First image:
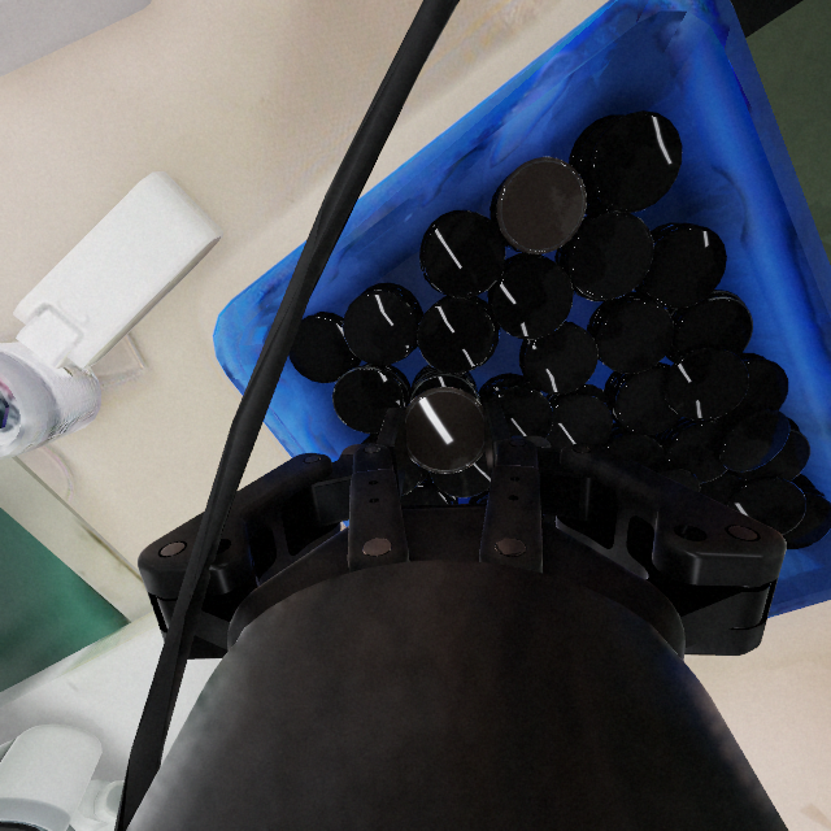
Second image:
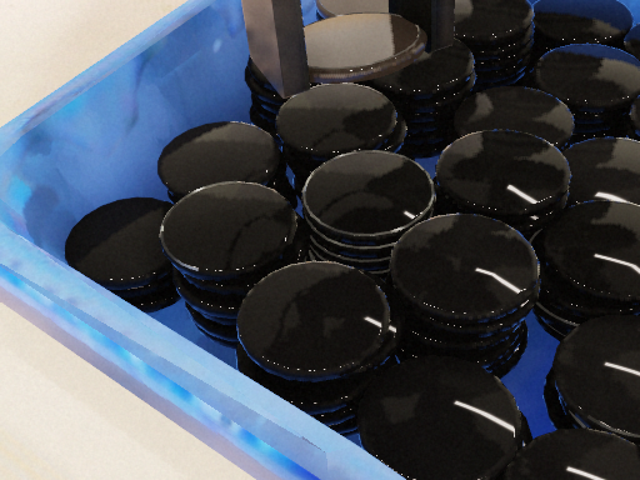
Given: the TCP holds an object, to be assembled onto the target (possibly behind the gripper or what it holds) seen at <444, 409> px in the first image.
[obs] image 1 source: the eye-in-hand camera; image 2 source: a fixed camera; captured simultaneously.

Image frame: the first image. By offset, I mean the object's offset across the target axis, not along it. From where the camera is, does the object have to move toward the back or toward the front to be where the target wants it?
back
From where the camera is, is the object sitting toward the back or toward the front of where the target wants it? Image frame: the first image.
front
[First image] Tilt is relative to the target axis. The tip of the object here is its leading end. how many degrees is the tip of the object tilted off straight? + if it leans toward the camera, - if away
-10°
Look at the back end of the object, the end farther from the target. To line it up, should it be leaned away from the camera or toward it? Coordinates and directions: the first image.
Away
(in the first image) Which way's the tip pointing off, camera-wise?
Away from the camera.
